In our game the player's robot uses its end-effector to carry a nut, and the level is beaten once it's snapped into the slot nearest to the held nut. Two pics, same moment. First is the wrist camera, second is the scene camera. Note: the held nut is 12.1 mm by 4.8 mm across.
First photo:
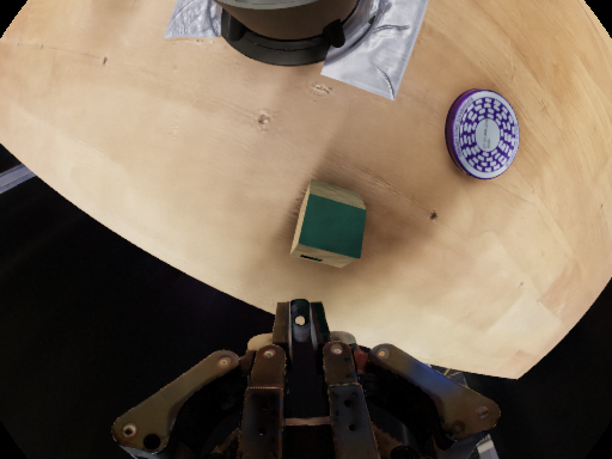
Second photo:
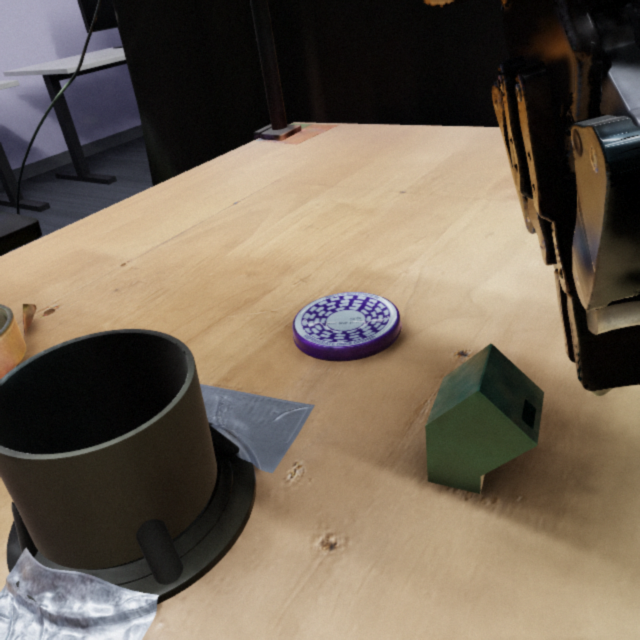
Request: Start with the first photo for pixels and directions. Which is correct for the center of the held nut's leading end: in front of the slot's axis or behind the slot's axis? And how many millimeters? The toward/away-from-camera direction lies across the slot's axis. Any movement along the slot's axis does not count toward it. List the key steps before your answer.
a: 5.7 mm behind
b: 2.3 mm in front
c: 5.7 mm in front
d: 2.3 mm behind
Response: The first photo: leading end at [298, 298], slot at [311, 258]
The second photo: leading end at [588, 389], slot at [529, 413]
Let g be the gap along the axis, d the offset away from the first photo's camera, and s the offset to the right in the first photo
s ≈ -2.3 mm
In the first photo it looks 25.1 mm out along the axis: 0.97 g + 0.23 d = 25.1
In the second photo it looks 3.2 mm across the axis (down is positive): 0.8 d - 0.6 s = 3.2
Solving: g = 25.3 mm, d = 2.3 mm
Answer: d
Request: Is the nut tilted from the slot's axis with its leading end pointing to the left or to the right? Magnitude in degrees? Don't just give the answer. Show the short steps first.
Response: Leading end at [298, 298]
20 mm back along its center line: [300, 332]
If it were straight, that would be at [291, 331]
The difference has a component of 8.7 px to the right
At about 1.72 px/mm, that's 8.7 / 1.72 = 5.1 mm
Its back end leans asin(5.1 / 20) = 15° that way, so its leading end points to the left
Answer: Left, 15°
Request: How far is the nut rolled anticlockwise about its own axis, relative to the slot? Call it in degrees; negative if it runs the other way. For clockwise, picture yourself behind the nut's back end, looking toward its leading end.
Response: 3
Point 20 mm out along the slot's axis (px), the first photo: [304, 290]
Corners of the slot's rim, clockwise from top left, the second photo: [525, 398], [536, 408], [533, 429], [521, 419]
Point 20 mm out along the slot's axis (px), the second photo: [571, 388]
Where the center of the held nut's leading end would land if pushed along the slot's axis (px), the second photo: [533, 421]
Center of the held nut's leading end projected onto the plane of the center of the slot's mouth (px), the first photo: [307, 258]
